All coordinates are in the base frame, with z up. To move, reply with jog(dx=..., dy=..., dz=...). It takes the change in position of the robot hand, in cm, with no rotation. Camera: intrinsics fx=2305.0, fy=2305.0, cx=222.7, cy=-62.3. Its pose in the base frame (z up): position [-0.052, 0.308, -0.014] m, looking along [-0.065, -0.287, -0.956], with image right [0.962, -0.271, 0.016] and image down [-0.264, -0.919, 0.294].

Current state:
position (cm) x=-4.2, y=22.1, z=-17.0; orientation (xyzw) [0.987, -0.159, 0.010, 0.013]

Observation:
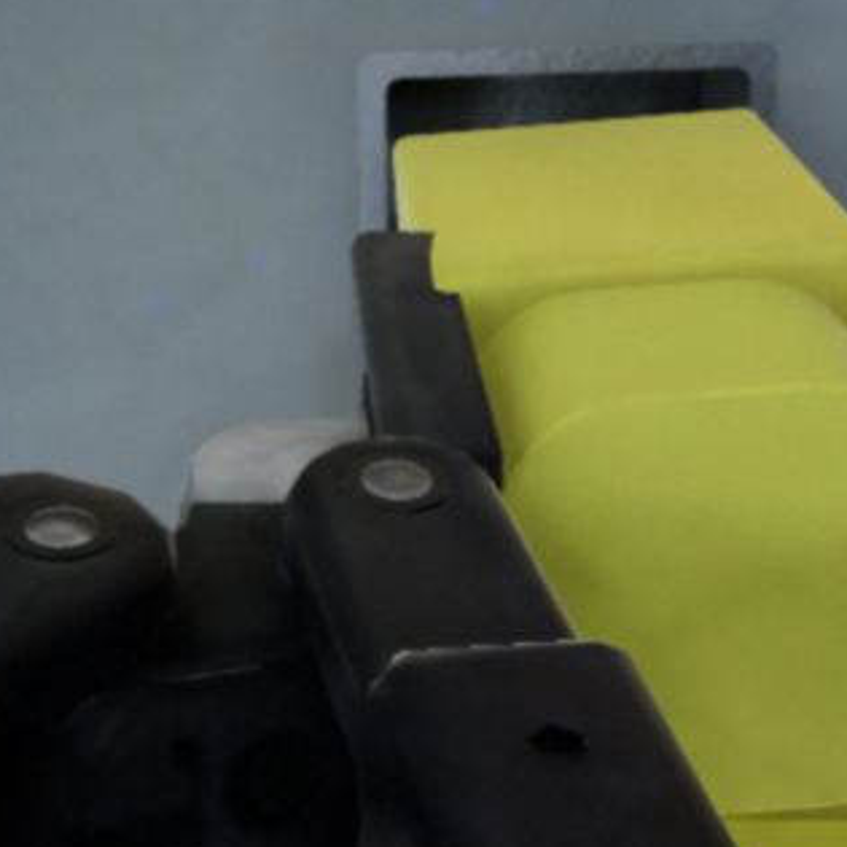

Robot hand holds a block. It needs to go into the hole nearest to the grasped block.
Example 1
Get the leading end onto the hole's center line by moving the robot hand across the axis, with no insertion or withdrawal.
jog(dx=0.0, dy=0.1, dz=0.0)
